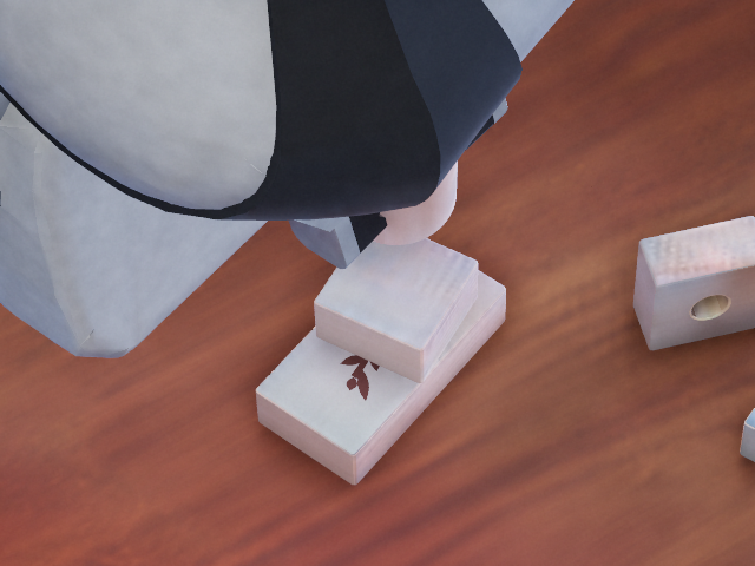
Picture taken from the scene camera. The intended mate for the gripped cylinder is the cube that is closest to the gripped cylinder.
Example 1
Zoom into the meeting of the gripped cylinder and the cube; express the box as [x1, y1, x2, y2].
[240, 40, 670, 470]
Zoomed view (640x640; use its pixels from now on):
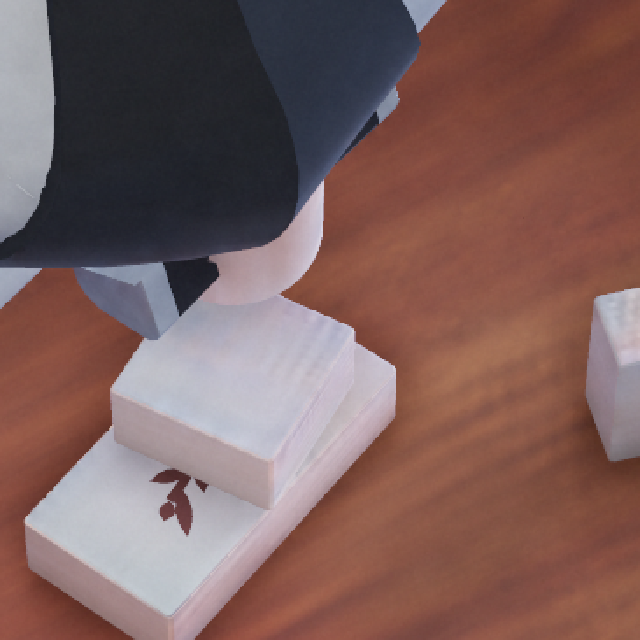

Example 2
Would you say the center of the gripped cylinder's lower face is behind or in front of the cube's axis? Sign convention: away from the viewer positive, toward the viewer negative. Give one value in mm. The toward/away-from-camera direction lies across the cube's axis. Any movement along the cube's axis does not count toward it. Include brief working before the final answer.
Lower end at (232, 226), cube at (233, 358)
Gap along the axis ≈ 14.4 mm
Pushed straight on, it lands at (233, 278)
Its miss has a component of 79.8 px away from the viewer
Scale that way ≈ 5.05 px/mm
Offset = 79.8 / 5.05 = 15.8 mm
=> +15.8

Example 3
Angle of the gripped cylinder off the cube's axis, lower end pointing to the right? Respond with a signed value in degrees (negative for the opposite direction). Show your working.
Lower end at (232, 226)
10 mm back along its center line: (232, 196)
If it were straight, that would be at (231, 189)
The difference has a component of 0.3 px to the right
At about 6.3 px/mm, that's 0.3 / 6.3 = 0.0 mm
Its rear end leans asin(0.0 / 10) = 0° that way
=> 0

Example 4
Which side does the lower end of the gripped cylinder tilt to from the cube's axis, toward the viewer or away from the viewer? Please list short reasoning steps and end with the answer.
Lower end at (232, 226)
10 mm back along its center line: (232, 196)
If it were straight, that would be at (231, 189)
The difference has a component of 6.4 px toward the viewer
At about 5.06 px/mm, that's 6.4 / 5.06 = 1.3 mm
Its rear end leans asin(1.3 / 10) = 7° that way, so its lower end points away from the viewer
=> away

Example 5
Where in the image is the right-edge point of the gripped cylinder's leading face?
(322, 224)

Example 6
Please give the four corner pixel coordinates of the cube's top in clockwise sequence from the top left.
(196, 256), (358, 327), (271, 463), (106, 389)

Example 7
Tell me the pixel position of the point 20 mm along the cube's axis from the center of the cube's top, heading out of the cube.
(231, 286)

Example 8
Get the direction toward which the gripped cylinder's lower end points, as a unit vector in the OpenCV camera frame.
[0.01, 0.46, 0.89]

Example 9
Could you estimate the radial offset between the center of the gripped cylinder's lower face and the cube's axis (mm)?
15.8
